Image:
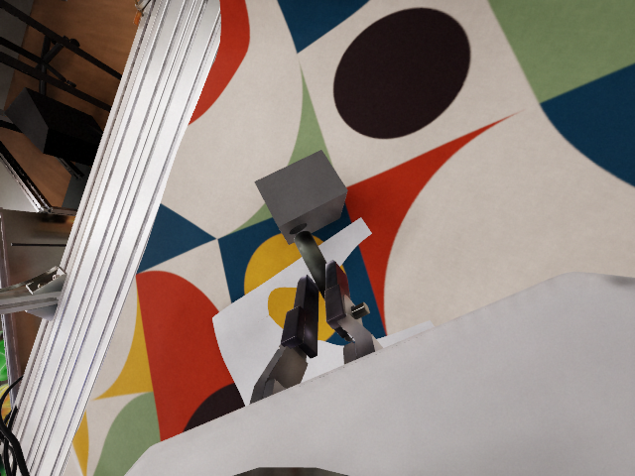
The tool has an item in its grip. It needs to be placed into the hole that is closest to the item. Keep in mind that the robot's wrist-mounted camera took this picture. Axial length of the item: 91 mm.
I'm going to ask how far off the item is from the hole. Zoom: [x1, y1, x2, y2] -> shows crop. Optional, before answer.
[250, 200, 350, 300]
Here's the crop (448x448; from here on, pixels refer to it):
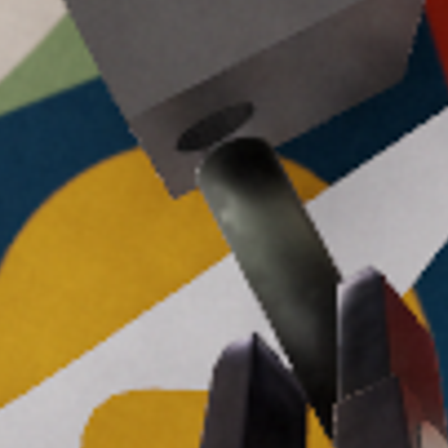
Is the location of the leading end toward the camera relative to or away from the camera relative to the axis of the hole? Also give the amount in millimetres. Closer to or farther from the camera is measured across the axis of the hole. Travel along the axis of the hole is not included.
Unclear from this view: somewhere between 7.0 mm toward and 5.0 mm away. A closer look or another angle would help.
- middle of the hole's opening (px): (215, 128)
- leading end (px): (223, 145)
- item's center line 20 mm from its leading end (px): (274, 241)
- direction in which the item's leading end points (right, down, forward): [-0.47, -0.86, 0.20]
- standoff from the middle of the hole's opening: 4.0 mm
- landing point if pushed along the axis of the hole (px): (213, 126)
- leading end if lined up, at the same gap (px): (225, 146)
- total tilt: 2.0°
